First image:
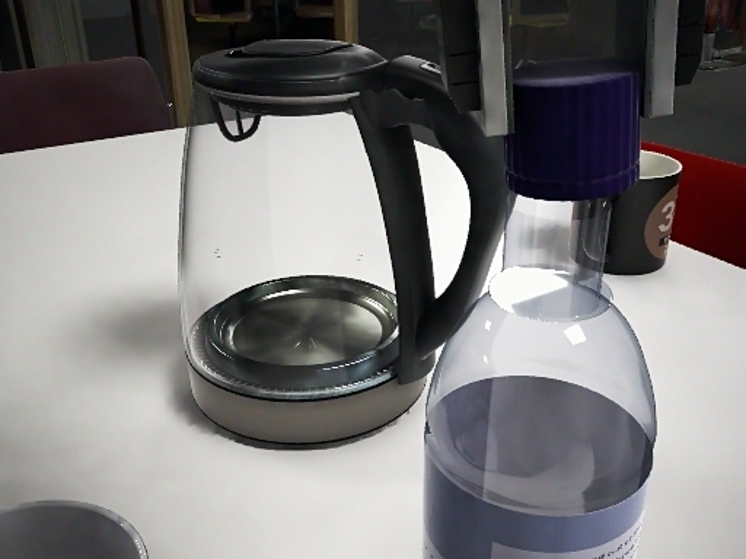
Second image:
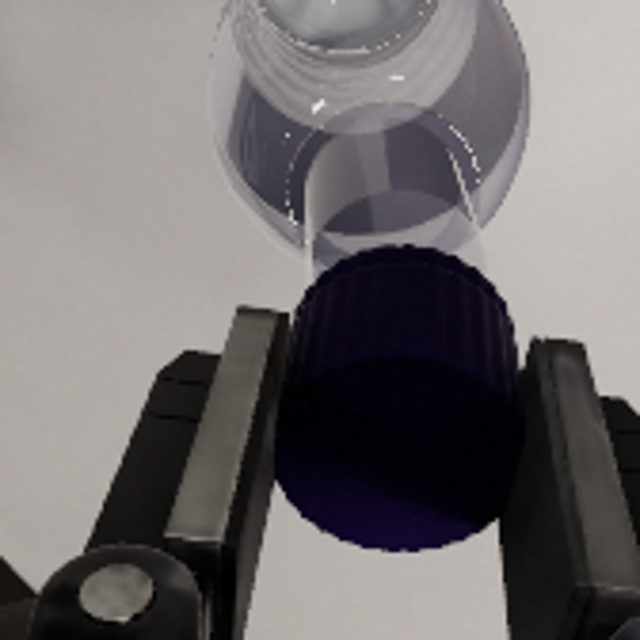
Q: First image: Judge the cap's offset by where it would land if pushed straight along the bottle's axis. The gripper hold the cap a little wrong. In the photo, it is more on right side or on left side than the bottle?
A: Right side

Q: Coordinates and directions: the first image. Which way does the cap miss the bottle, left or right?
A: right

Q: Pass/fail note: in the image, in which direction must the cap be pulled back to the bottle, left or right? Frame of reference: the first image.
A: Left

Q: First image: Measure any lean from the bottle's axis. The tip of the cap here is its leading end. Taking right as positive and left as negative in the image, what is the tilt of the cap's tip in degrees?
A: 6.1°

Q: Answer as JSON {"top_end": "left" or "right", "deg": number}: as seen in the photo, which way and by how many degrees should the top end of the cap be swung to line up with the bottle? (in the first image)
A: {"top_end": "right", "deg": 6.1}

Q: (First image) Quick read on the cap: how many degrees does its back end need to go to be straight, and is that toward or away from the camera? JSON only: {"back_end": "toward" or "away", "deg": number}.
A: {"back_end": "away", "deg": 1.7}

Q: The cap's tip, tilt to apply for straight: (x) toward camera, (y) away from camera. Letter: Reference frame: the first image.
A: x

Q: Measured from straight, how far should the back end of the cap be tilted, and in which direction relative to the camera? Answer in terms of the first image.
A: 1.7°, away from the camera

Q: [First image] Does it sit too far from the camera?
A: No.

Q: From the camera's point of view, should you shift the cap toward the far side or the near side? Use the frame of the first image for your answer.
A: The far side
